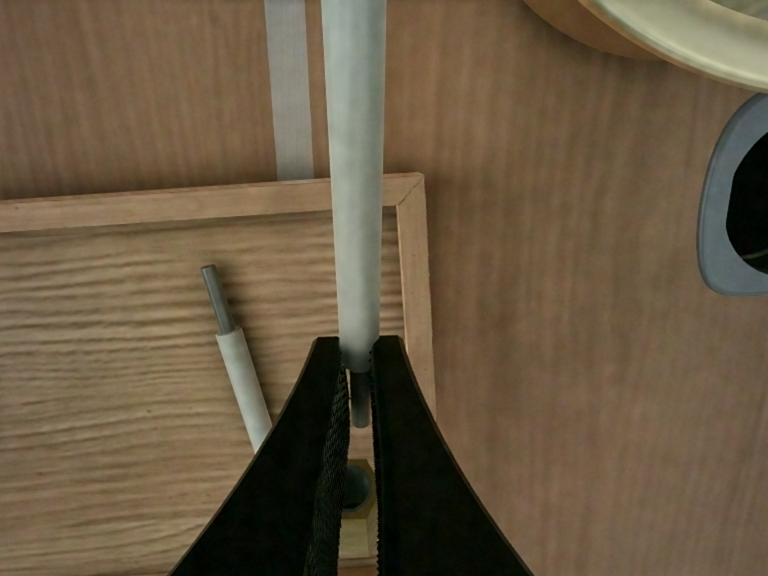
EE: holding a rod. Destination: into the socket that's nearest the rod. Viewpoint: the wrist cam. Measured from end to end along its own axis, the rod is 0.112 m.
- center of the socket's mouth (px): [349, 488]
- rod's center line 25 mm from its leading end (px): [359, 349]
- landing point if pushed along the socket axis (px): [362, 450]
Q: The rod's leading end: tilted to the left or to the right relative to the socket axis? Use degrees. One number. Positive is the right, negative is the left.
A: -2
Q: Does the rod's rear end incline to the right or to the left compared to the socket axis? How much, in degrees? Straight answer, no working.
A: 2° right
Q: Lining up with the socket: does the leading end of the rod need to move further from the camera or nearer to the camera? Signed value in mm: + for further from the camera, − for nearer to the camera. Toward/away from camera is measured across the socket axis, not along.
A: -9
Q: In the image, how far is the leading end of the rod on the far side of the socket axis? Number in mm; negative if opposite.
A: +9
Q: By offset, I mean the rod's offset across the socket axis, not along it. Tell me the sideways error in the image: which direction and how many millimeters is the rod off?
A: Right, 4 mm
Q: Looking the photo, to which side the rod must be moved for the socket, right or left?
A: Left
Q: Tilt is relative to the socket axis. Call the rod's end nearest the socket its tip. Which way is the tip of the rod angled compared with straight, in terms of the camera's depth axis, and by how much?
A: Toward the camera, 10°
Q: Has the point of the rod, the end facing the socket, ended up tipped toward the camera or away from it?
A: Toward the camera
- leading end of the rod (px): [360, 420]
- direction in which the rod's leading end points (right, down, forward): [-0.02, 0.78, 0.63]
